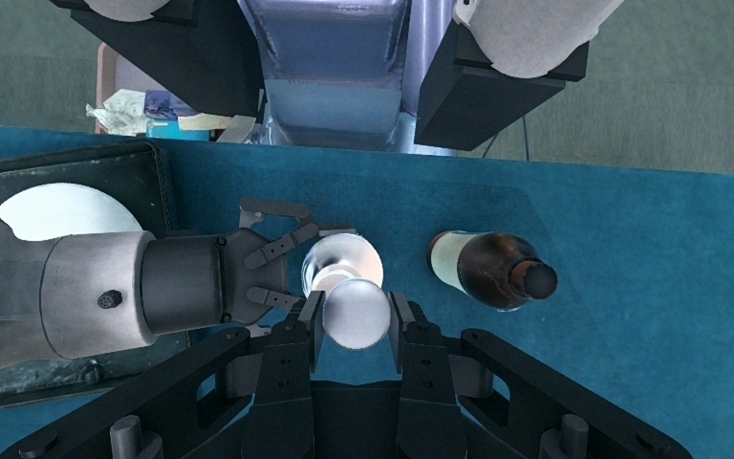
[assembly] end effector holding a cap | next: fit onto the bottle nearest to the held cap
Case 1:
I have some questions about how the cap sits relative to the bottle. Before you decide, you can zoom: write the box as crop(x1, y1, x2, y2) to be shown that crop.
crop(280, 240, 410, 370)
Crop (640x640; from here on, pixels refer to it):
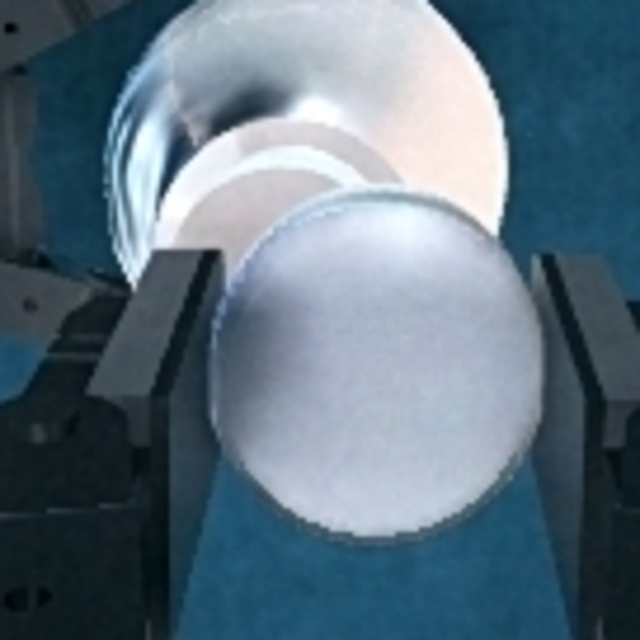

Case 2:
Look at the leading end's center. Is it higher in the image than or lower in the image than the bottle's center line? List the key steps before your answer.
Leading end at (377, 331), bottle at (281, 282)
Gap along the axis ≈ 3.3 mm
Pushed straight on, it lands at (377, 324)
Its miss has a component of 42.2 px down in the image
Scale that way ≈ 9.19 px/mm
Offset = 42.2 / 9.19 = 4.6 mm
Final answer: Lower

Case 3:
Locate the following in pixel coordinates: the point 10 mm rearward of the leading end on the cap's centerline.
(377, 358)

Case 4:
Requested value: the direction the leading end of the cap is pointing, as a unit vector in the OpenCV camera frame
[-0.03, -0.01, 1.00]

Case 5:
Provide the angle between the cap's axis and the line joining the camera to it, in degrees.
15°

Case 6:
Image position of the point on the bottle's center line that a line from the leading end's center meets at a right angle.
(279, 289)

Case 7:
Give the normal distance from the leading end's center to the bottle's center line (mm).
11.4 mm
